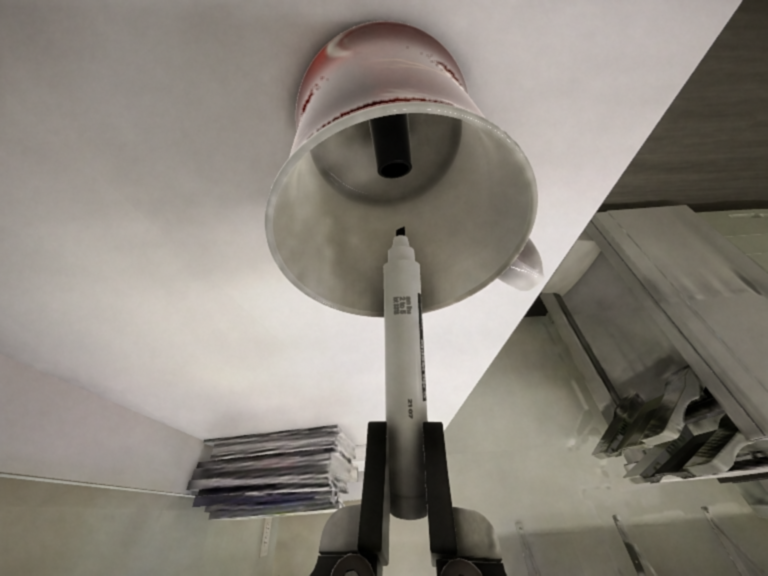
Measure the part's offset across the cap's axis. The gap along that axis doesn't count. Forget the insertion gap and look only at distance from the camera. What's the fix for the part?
Move it toward the camera.
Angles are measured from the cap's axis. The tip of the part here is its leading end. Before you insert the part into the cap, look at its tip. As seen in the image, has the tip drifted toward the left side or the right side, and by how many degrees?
The right side, 4 degrees
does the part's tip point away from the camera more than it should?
yes
